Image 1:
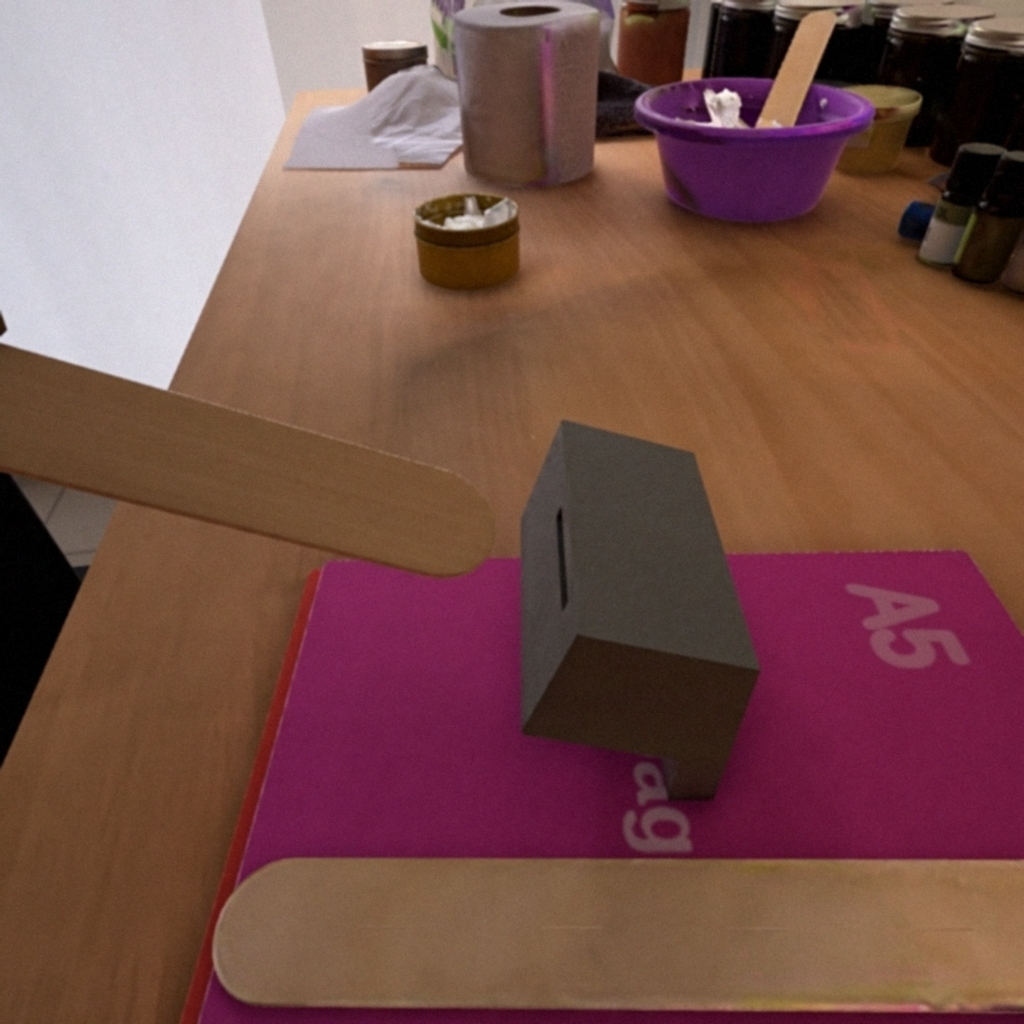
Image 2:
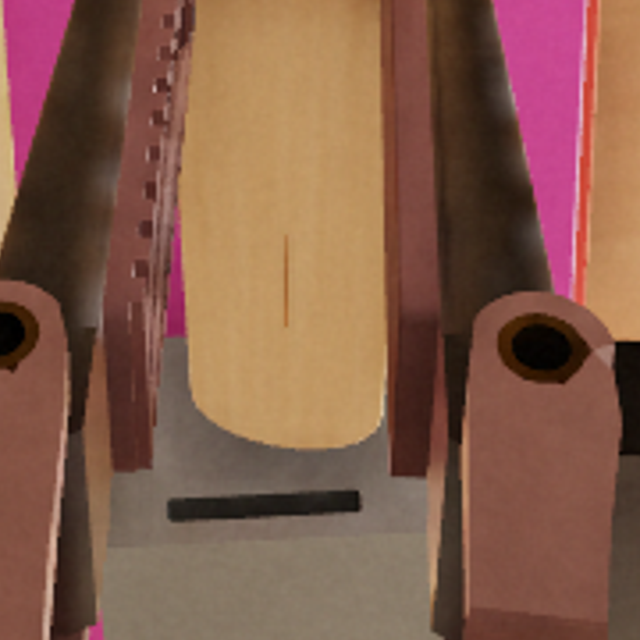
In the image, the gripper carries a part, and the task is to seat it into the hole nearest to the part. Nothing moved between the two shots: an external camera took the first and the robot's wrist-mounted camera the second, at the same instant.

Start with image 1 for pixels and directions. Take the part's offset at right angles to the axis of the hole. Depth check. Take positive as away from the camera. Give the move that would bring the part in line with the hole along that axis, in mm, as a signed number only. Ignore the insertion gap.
-3
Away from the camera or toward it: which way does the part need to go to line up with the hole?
toward
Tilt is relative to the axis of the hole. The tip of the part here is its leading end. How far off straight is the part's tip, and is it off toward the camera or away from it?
3°, away from the camera
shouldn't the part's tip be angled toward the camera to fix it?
yes
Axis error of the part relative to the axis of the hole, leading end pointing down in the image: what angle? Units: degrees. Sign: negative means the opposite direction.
3
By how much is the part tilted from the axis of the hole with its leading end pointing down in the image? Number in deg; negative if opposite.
3
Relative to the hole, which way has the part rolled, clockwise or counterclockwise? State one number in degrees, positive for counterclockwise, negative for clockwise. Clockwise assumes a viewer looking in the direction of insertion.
-12
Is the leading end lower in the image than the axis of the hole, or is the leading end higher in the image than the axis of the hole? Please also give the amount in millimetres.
higher, 1 mm
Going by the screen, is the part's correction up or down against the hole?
The correction is down on the screen.
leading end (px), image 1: [494, 536]
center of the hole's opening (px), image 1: [561, 556]
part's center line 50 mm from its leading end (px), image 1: [247, 468]
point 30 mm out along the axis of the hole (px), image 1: [418, 525]
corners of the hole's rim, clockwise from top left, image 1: [561, 504], [568, 602], [561, 614], [556, 516]
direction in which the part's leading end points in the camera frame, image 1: [0.93, 0.27, 0.24]
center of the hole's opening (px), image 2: [264, 505]
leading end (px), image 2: [285, 442]
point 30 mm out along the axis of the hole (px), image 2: [263, 389]
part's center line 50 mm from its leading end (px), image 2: [289, 249]
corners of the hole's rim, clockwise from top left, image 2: [166, 499], [360, 489], [362, 512], [166, 522]
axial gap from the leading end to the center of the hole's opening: 14 mm
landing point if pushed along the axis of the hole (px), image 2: [284, 494]
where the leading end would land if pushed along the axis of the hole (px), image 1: [558, 550]
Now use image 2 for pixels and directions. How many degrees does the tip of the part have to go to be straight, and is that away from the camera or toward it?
4°, toward the camera
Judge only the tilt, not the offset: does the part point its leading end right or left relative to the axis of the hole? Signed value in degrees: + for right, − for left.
0
